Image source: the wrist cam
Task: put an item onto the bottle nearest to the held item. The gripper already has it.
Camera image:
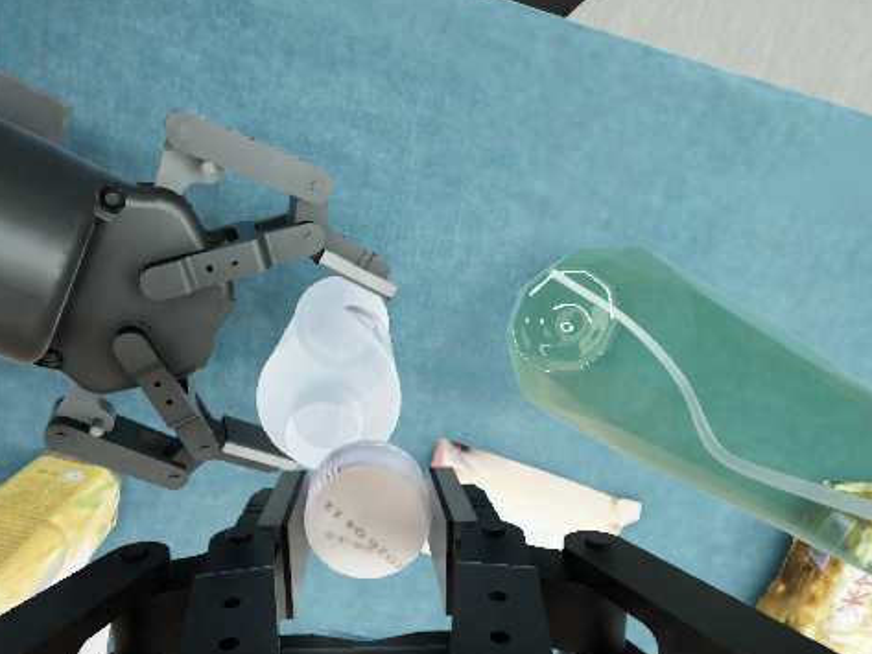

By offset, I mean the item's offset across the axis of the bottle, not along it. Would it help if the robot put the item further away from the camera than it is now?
No
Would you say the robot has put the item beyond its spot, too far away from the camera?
Yes
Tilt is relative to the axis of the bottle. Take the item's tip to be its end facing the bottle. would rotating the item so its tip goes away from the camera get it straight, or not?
no
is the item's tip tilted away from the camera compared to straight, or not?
yes
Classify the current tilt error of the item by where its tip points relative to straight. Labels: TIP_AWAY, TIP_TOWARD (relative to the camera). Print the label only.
TIP_AWAY
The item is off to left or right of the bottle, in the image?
Right
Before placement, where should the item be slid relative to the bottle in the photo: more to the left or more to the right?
It should be slid more to the left.
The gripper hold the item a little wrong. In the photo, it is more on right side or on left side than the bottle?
Right side
